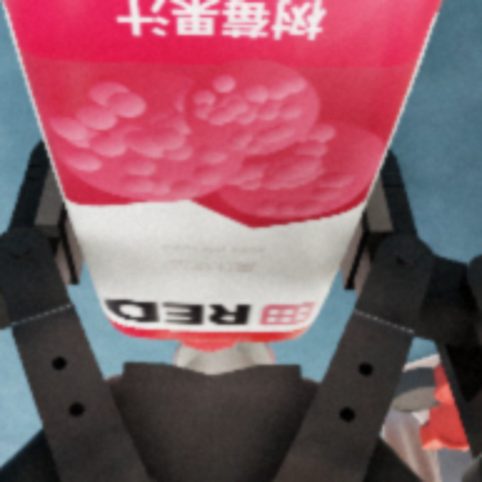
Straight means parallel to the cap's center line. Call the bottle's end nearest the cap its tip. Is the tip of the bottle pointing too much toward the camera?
No

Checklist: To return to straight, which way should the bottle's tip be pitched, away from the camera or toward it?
The tip should be pitched 11° toward the camera.

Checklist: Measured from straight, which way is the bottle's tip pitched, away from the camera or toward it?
The tip is pitched 11° away from the camera.

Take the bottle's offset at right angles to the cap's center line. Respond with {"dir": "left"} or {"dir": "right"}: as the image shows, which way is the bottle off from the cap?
{"dir": "left"}

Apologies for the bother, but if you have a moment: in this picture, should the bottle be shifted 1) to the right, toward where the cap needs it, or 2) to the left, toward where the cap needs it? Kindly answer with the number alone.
1

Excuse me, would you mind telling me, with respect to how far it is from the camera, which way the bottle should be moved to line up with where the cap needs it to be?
Nearer the camera
